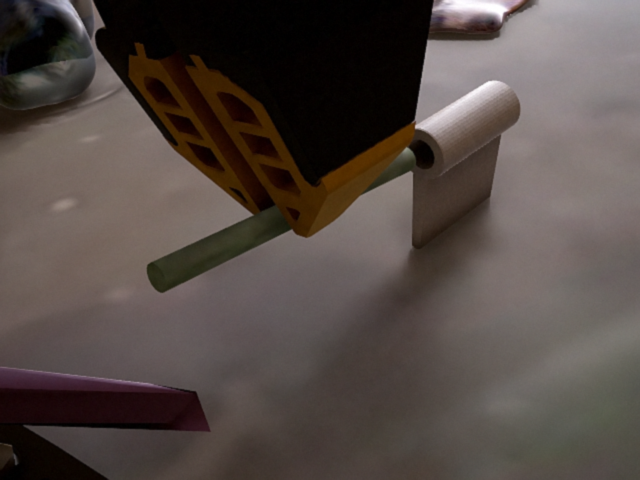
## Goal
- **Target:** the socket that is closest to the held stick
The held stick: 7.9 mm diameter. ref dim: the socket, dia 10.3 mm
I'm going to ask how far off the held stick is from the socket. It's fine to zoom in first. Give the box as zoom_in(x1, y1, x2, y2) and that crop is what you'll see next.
zoom_in(360, 100, 460, 200)
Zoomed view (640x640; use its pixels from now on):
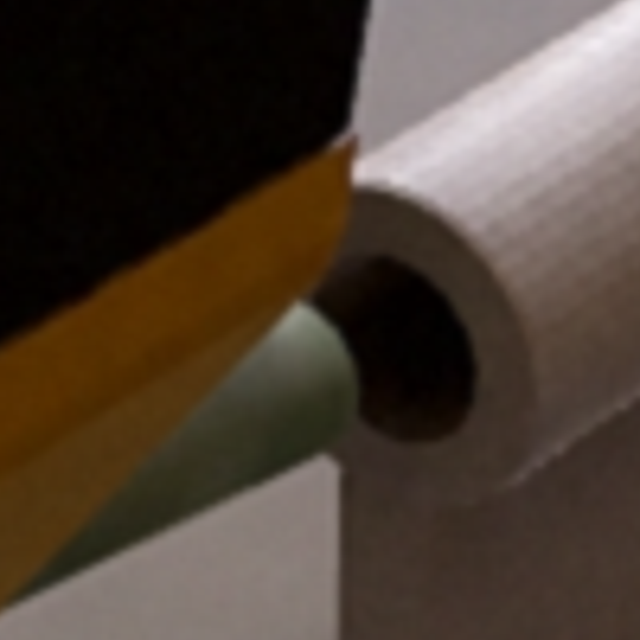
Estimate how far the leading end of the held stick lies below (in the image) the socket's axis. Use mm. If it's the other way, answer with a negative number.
-1.5
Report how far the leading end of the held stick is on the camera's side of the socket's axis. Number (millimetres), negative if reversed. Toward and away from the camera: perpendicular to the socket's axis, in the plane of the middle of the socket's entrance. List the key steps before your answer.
Leading end at (295, 377), socket at (393, 349)
Gap along the axis ≈ 7.9 mm
Pushed straight in, it lands at (393, 314)
Its miss has a component of 18.8 px toward the camera
Scale that way ≈ 14.0 px/mm
Offset = 18.8 / 14.0 = 1.3 mm
So: 1.3
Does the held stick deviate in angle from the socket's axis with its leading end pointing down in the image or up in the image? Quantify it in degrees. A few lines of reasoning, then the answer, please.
Leading end at (295, 377)
10 mm back along its center line: (164, 440)
If it were straight, that would be at (165, 460)
The difference has a component of 17.9 px up in the image
At about 20.79 px/mm, that's 17.9 / 20.79 = 0.9 mm
Its rear end leans asin(0.9 / 10) = 5° that way, so its leading end points down in the image
So: Down, 5°
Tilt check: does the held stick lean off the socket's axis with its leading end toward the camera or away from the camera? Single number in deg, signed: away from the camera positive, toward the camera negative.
4
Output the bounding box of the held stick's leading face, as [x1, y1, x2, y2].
[231, 300, 359, 454]
